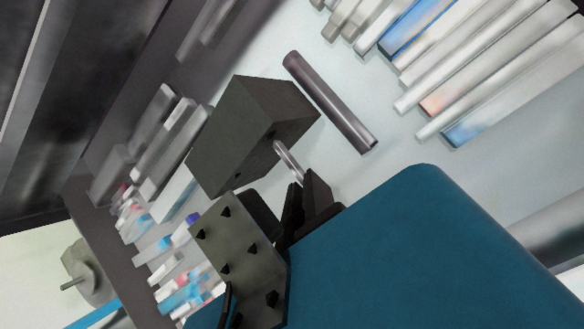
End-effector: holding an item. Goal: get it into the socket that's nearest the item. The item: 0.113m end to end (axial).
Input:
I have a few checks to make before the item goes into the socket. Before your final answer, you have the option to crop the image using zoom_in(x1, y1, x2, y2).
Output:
zoom_in(210, 100, 310, 200)
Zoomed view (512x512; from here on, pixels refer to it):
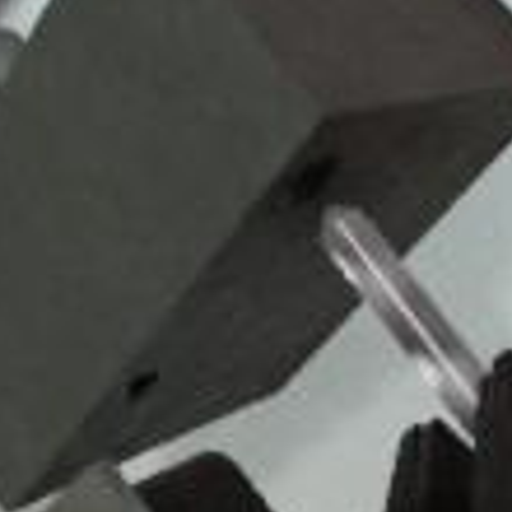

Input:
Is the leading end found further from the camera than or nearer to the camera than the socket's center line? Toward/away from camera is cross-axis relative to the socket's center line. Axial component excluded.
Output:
further

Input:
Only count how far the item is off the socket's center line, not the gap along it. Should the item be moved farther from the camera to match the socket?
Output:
No

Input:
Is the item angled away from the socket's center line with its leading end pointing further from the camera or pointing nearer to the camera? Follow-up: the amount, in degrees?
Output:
1 degree nearer

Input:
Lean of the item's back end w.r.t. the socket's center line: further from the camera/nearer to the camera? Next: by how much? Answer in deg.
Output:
1 degree further
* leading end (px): [327, 207]
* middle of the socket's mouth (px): [308, 182]
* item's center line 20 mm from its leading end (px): [404, 307]
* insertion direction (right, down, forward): [-0.62, -0.77, 0.17]
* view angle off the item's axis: 74 degrees
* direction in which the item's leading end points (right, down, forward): [-0.60, -0.78, 0.16]
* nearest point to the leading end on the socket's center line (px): [316, 191]
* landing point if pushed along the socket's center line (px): [320, 198]
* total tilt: 1 degree
